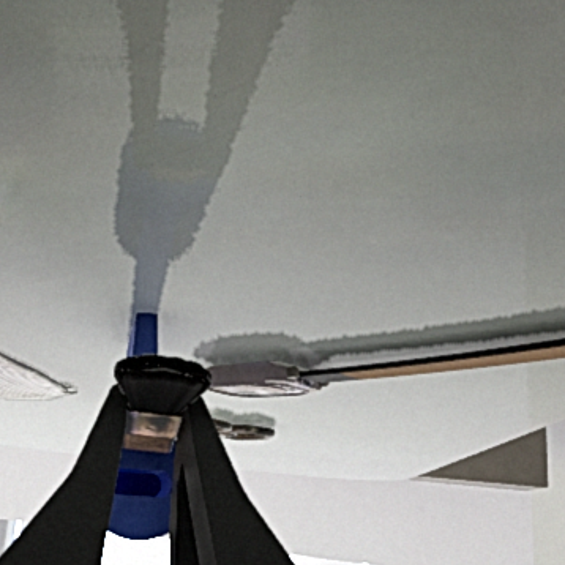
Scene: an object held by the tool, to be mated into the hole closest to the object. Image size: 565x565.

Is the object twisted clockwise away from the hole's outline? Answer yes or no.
Yes

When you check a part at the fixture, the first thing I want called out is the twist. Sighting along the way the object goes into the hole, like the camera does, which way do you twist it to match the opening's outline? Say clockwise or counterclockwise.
counterclockwise

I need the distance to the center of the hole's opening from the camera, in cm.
18.0 cm

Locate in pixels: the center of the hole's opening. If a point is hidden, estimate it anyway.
[139, 482]

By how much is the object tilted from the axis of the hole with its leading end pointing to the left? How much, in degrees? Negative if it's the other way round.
1

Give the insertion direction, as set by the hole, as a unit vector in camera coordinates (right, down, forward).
[-0.04, 0.23, 0.97]

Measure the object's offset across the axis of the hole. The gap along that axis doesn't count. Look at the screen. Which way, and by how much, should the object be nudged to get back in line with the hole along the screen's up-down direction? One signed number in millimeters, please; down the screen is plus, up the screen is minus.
+8.4 mm

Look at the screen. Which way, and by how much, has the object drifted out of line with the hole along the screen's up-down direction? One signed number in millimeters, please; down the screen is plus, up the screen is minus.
-8.4 mm

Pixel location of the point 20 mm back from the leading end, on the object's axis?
[154, 410]

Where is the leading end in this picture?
[146, 446]

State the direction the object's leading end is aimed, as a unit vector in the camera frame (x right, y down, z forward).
[-0.06, 0.53, 0.85]

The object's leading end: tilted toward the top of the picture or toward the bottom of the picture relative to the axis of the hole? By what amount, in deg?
19 degrees down

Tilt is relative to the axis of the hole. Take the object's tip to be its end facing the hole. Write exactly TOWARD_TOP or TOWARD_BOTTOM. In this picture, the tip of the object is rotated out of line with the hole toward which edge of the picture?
TOWARD_BOTTOM

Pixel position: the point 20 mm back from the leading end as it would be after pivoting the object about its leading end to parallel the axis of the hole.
[154, 439]

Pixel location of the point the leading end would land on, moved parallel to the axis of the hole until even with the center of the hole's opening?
[143, 448]

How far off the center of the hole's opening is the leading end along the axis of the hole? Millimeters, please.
Hard to tell from nearly end-on: roughly 0 to 12 mm. A look from the side would help.
